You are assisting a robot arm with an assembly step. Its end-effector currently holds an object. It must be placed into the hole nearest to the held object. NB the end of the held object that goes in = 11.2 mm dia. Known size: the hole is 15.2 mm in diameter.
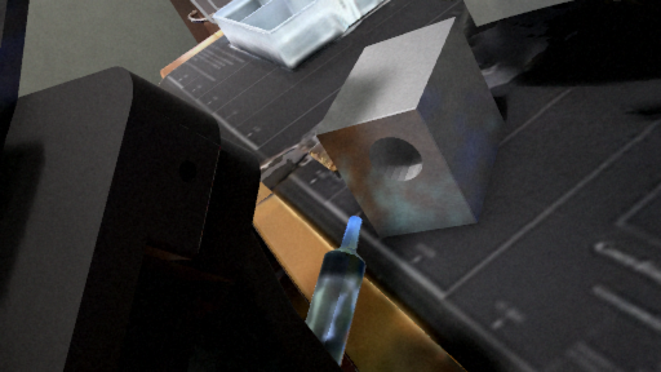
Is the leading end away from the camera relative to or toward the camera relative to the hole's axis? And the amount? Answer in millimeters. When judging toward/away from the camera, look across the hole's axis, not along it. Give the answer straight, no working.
Away, 8.9 mm
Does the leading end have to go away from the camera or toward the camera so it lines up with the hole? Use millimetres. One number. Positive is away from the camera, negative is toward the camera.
-8.9
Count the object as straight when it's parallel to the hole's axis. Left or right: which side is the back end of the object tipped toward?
Right
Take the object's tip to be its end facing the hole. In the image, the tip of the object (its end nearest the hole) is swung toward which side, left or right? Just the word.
left
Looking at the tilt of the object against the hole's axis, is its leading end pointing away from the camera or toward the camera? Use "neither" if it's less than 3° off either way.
Toward
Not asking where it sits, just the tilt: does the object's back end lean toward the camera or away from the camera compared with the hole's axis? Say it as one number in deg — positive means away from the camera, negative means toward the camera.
+19
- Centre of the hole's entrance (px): [395, 159]
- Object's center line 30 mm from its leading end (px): [327, 325]
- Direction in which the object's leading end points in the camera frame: [0.26, -0.88, 0.41]
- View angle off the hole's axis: 43°
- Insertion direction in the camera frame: [0.33, -0.65, 0.68]
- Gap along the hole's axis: 17.8 mm
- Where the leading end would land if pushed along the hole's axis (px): [375, 175]
